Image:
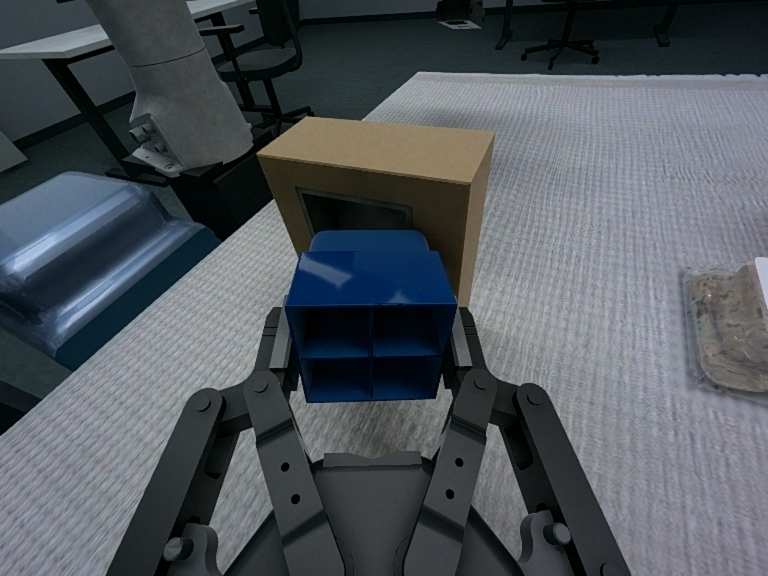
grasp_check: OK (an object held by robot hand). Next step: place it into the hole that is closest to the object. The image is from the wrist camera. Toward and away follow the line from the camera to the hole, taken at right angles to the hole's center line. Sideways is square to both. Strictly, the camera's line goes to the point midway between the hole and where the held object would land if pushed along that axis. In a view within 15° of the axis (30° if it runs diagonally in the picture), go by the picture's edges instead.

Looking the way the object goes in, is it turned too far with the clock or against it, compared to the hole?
With it
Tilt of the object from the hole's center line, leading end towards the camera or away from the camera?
away
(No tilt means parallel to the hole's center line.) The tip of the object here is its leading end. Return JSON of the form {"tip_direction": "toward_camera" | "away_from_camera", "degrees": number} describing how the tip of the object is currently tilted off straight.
{"tip_direction": "away_from_camera", "degrees": 23}
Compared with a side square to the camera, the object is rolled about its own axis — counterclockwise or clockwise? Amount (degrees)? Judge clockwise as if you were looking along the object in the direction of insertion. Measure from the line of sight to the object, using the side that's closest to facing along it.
1° clockwise
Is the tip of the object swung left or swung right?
It's swung left.
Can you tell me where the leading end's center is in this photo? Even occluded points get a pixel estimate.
(369, 277)
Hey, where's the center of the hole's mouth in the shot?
(359, 246)
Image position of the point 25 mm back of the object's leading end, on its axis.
(370, 306)
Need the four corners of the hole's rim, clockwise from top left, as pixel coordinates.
(301, 192), (405, 211), (410, 293), (327, 271)
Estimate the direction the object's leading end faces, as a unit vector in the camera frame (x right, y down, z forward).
[-0.05, -0.63, 0.78]
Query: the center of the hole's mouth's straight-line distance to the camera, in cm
20.0 cm
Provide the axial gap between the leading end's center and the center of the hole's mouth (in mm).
19
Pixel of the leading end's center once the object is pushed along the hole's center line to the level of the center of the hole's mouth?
(383, 255)
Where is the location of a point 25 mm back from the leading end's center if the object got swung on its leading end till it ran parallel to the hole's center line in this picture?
(348, 310)
